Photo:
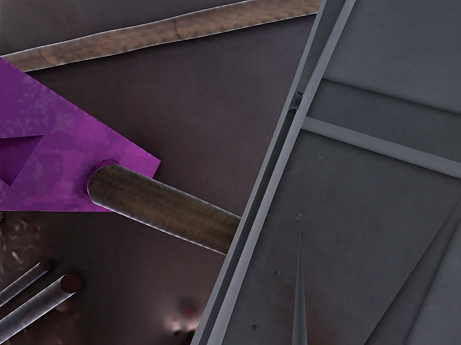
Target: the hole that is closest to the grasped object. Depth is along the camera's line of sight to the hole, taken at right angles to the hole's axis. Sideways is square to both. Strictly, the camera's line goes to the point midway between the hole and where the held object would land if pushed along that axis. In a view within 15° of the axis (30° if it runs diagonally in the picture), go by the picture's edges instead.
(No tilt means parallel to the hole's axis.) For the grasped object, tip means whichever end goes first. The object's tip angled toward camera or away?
toward
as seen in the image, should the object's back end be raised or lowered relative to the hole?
it should be lowered.
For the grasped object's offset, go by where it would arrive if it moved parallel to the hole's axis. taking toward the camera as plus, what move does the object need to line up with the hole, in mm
-14 mm
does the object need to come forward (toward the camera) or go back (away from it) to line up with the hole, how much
back, 14 mm
